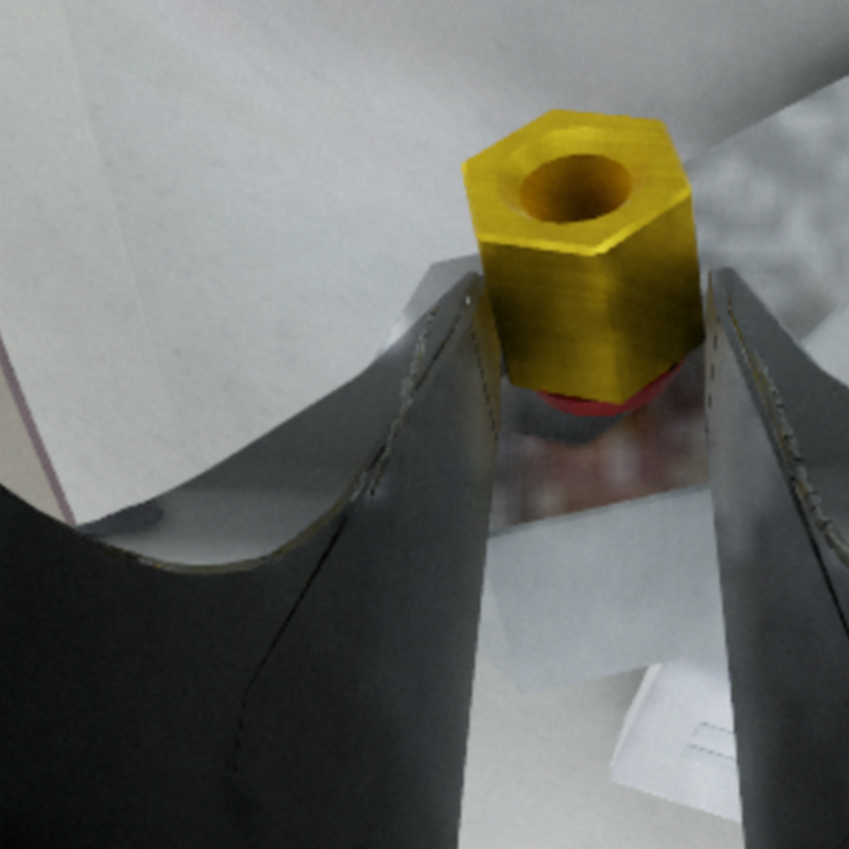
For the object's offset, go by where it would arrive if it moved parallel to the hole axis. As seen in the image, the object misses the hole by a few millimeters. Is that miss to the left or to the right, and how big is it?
To the right, 4.8 mm
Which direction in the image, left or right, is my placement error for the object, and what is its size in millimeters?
Right, 4.8 mm
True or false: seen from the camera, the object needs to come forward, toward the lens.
False
